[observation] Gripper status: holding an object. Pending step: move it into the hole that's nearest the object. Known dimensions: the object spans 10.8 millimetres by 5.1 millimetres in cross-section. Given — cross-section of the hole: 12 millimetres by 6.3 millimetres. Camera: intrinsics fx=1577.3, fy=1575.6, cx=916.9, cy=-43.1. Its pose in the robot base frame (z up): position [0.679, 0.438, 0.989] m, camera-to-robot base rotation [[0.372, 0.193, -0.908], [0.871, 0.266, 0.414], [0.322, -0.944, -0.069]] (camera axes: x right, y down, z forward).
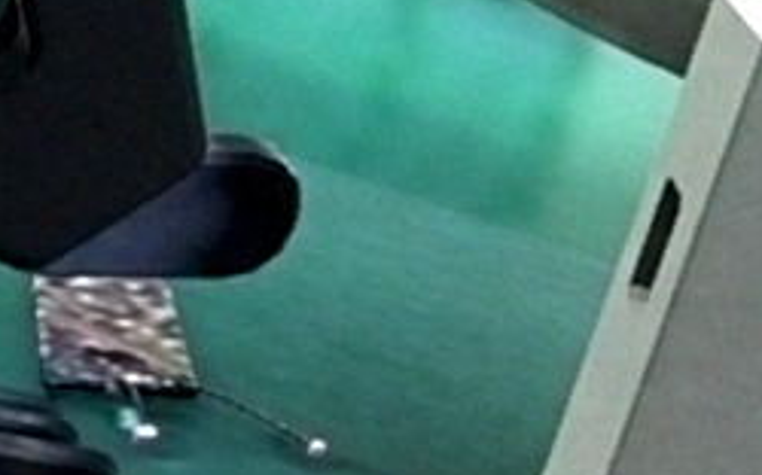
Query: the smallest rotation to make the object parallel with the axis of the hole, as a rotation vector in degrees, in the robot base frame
[-4, 0, -16]

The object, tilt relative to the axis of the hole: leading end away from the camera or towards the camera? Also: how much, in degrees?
14 deg away

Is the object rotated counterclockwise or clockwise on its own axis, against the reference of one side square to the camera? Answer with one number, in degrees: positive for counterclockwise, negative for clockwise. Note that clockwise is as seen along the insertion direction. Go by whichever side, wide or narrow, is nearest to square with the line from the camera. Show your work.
Across its leading end, its midline runs from (279,253) to (304,163)
Square to the camera, that would run from (286,259) to (297,159)
So it's rolled about 25° clockwise
Answer: -25

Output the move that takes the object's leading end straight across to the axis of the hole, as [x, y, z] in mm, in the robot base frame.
[1.3, 0.0, 3.1]

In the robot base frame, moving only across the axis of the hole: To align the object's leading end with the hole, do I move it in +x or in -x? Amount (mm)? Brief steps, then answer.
Move down in the image ≈ -2.6 mm, along [0.31, 0.00, -0.95]
Move away from the camera ≈ -2.2 mm, along [-0.95, 0.00, -0.31]
x: -2.6 × 0.31 + -2.2 × -0.95 = 1.3 mm
Answer: 1.3 mm +x

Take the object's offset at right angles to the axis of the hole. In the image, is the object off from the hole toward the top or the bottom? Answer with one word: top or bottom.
bottom

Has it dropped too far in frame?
Yes

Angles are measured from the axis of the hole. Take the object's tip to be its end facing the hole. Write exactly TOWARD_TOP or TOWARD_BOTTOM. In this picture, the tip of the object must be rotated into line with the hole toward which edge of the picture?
TOWARD_BOTTOM
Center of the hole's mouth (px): (653,248)
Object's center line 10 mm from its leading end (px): (159,203)
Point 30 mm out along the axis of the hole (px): (296,176)
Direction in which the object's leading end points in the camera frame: [0.75, 0.14, 0.64]
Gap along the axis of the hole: 29.5 mm
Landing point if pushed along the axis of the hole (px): (639,276)
